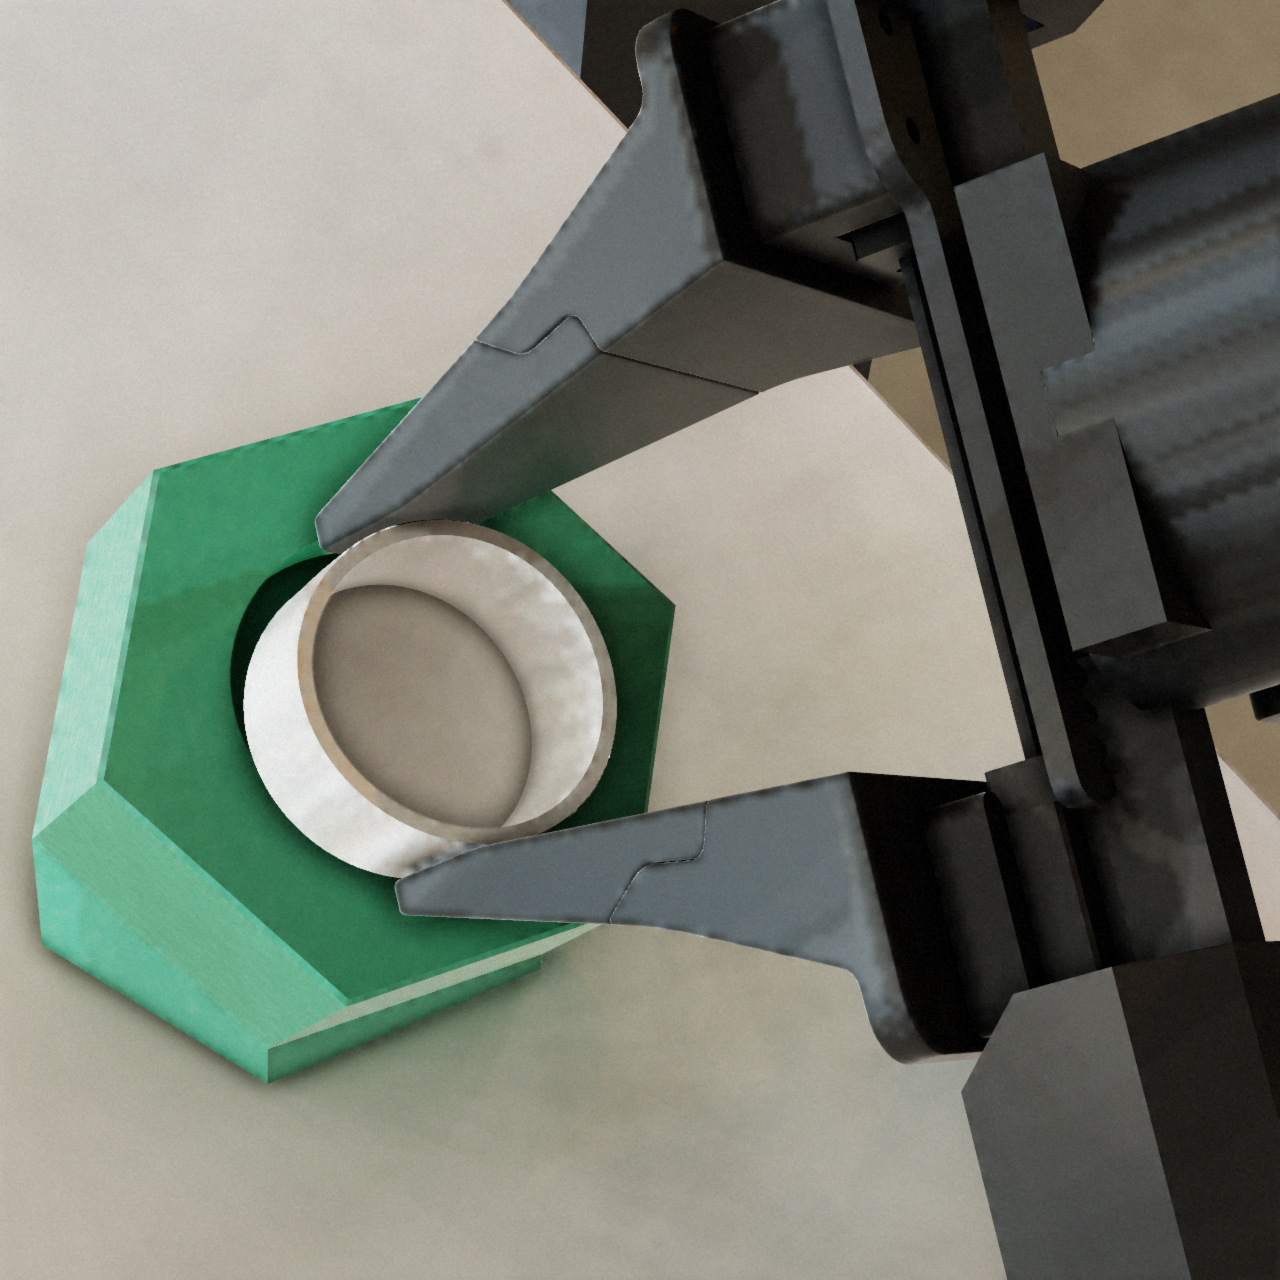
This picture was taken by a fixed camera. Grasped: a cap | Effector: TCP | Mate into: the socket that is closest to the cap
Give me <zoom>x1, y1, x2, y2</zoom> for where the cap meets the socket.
<zoom>0, 320, 670, 990</zoom>
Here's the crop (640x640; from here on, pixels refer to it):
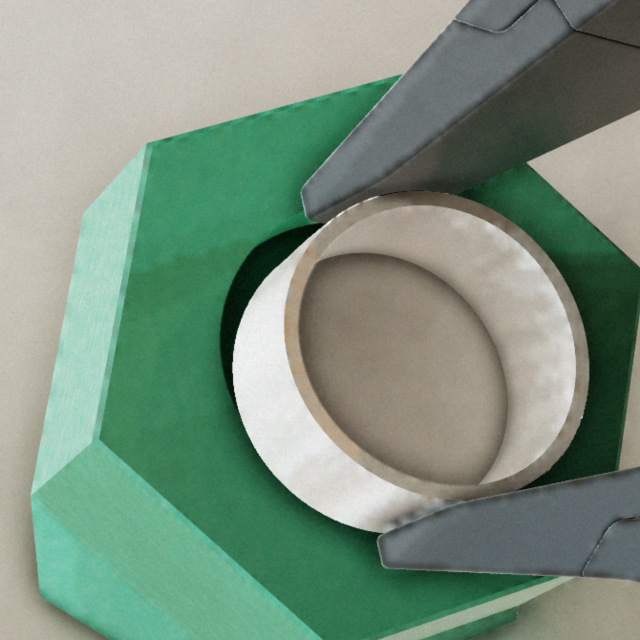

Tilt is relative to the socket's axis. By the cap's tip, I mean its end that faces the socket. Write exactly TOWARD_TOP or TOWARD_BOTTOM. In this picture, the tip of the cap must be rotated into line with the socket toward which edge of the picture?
TOWARD_TOP

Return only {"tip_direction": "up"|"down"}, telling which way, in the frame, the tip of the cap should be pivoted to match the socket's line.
{"tip_direction": "up"}

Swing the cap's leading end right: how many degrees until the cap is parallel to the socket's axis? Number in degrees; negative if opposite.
6

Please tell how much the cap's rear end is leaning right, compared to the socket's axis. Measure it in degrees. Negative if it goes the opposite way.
6

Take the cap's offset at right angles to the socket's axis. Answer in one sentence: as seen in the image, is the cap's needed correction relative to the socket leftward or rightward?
Its needed correction is rightward.

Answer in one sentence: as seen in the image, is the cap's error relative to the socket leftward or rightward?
Its error is leftward.

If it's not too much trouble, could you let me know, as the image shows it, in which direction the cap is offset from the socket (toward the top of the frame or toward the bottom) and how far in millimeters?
Toward the bottom of the frame, 6 mm

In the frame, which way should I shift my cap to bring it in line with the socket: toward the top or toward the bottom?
top

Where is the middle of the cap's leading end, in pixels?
[373, 390]

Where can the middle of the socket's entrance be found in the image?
[380, 353]

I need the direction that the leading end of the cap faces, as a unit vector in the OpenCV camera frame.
[-0.46, 0.29, 0.84]

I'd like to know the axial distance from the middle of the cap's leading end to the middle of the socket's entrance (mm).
5

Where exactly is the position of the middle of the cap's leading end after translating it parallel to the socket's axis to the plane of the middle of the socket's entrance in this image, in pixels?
[361, 399]
